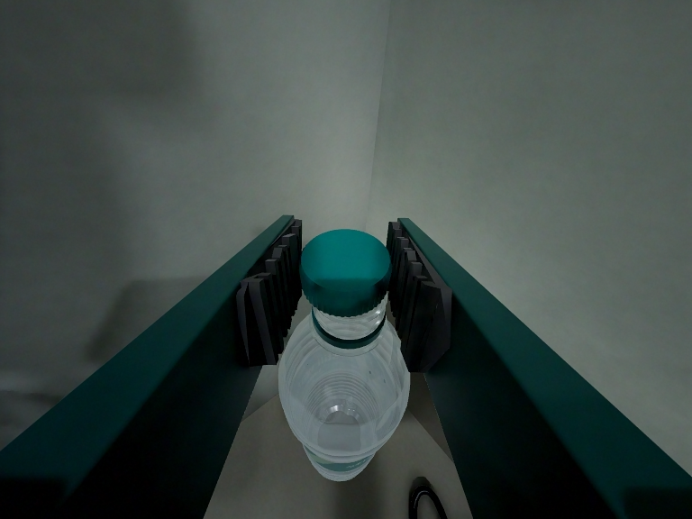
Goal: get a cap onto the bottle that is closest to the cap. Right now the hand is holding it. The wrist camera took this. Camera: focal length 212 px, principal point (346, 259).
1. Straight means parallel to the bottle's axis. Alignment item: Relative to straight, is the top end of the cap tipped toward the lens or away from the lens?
The top end is tipped 4° toward the lens.

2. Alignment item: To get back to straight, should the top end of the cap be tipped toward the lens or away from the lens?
The top end should be tipped 4° away from the lens.

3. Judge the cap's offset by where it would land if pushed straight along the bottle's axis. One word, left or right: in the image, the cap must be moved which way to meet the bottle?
right

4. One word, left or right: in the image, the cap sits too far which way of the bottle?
left

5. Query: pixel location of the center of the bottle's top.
(350, 289)

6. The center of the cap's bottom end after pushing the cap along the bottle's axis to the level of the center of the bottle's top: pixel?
(344, 284)

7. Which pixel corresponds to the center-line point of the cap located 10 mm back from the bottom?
(345, 259)

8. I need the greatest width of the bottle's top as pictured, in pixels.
76

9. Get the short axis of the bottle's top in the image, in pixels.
58

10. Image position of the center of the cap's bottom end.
(345, 278)

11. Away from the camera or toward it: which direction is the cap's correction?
Toward the camera.

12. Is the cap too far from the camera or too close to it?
Too far from the camera, by 2.8 mm.

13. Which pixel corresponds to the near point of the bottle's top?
(348, 323)

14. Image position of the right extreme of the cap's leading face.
(388, 280)

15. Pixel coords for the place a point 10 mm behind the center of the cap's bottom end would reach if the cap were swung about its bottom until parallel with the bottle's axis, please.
(345, 258)

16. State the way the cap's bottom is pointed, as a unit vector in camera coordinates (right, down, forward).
[-0.02, 0.70, 0.71]

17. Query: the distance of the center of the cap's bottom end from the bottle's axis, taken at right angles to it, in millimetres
3.5
